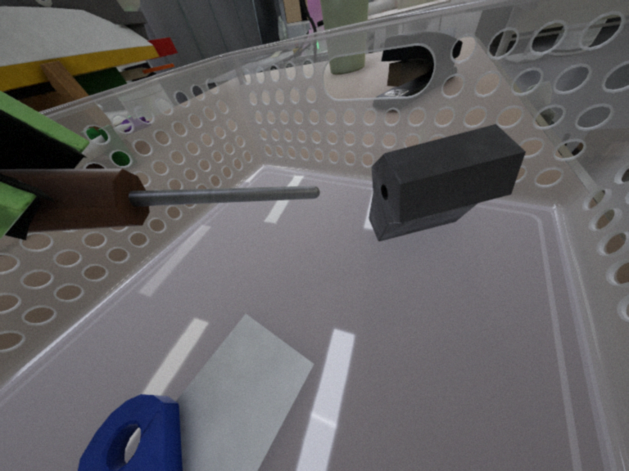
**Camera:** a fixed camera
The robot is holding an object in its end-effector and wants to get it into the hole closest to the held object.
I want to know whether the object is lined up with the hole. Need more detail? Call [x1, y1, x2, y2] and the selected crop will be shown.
[250, 80, 460, 290]
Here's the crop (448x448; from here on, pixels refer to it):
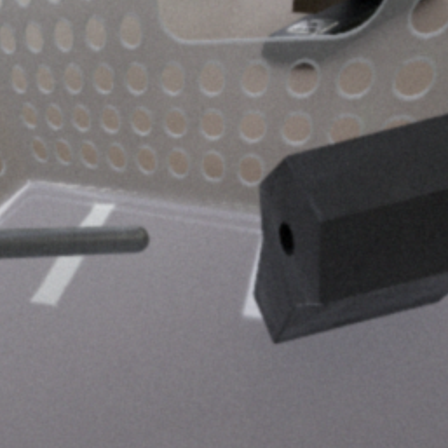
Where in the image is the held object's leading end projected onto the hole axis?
(158, 272)
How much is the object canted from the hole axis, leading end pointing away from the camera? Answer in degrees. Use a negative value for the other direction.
13
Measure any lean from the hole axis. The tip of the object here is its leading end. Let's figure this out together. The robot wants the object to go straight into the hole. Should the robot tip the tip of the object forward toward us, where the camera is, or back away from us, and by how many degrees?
Forward toward us, 13 degrees.
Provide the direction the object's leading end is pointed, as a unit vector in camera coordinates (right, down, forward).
[0.97, -0.09, 0.23]
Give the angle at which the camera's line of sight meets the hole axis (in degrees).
69°
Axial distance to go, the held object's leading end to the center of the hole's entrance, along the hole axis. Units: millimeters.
23.7 mm
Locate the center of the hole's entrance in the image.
(286, 239)
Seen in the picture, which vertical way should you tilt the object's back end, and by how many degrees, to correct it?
Down, 11°
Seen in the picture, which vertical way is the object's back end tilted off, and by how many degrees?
Up, 11°
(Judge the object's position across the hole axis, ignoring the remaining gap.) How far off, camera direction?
3.5 mm too far from the camera.
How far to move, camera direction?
3.5 mm toward the camera.
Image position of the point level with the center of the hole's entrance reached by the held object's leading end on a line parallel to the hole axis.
(272, 206)
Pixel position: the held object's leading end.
(148, 239)
